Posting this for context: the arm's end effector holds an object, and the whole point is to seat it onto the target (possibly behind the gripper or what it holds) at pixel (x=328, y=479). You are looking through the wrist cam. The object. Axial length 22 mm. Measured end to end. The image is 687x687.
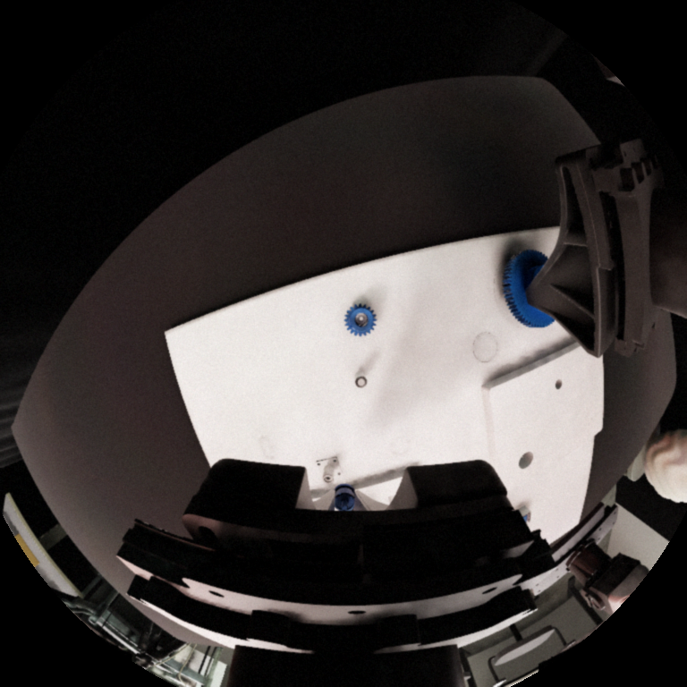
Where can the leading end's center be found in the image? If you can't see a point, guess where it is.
(344, 493)

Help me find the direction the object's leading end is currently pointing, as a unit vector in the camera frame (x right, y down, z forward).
[-0.01, 0.15, 0.99]

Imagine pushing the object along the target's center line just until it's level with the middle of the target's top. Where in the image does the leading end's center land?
(344, 474)

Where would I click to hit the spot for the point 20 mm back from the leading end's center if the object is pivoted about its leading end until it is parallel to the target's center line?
(344, 512)

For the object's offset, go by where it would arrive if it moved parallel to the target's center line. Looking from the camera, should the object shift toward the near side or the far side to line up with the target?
Far side

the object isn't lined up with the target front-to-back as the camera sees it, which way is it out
forward, toward the camera

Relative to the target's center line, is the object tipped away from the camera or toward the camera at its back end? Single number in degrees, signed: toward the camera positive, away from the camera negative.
11.9

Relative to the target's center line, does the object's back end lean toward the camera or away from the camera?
toward

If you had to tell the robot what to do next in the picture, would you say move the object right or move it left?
I'd say move it left.
